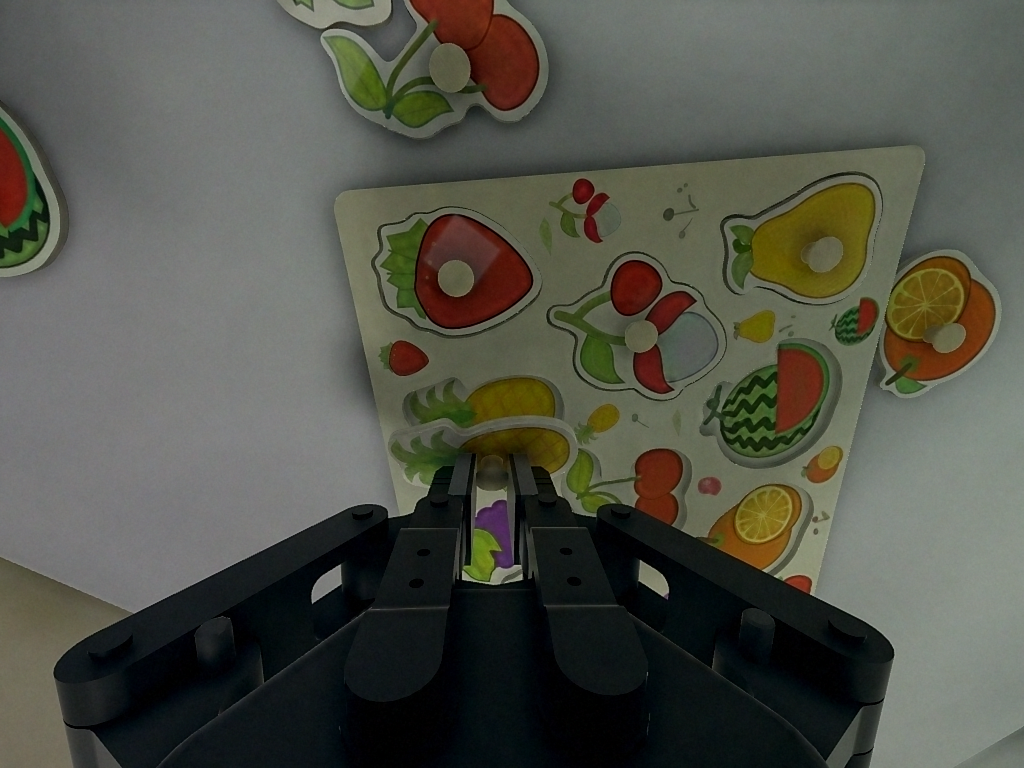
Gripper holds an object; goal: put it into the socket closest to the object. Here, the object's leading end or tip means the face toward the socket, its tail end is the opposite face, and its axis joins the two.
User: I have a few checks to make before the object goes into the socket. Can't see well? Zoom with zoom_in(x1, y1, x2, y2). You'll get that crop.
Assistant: zoom_in(340, 320, 630, 610)
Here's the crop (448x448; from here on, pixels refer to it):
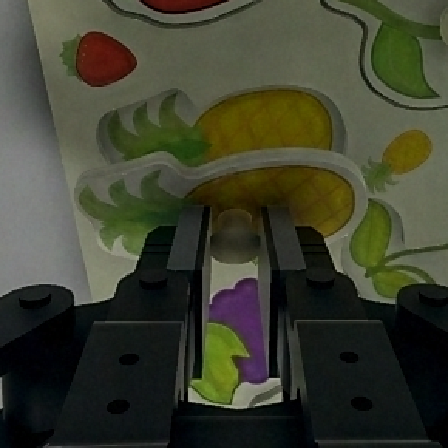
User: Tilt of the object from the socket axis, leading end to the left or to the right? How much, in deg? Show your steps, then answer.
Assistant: Leading end at [225, 199]
10 mm back along its center line: [224, 234]
If it were straight, that would be at [225, 221]
The difference has a component of 1.3 px to the left
At about 4.4 px/mm, that's 1.3 / 4.4 = 0.3 mm
Its tail end leans asin(0.3 / 10) = 2° that way, so its leading end points to the right
So: Right, 2°
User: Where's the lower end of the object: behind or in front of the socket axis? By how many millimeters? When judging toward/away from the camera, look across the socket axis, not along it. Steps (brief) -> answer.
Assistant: Leading end at [225, 199], socket at [225, 153]
Gap along the axis ≈ 29.4 mm
Pushed straight in, it lands at [224, 147]
Its miss has a component of 6.3 px toward the viewer
Scale that way ≈ 3.2 px/mm
Offset = 6.3 / 3.2 = 2.0 mm
So: In front, 2.0 mm
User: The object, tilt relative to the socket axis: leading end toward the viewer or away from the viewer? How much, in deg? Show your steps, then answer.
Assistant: If it were straight, the object would be seen about 30° from end-on
It's seen about 53° from end-on
Its tail end leans 53 - 30 = 23° away from the viewer, so its leading end points toward the viewer
So: Toward, 23°
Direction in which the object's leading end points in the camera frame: [-0.03, -0.70, 0.71]
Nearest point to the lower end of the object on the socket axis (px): [226, 206]
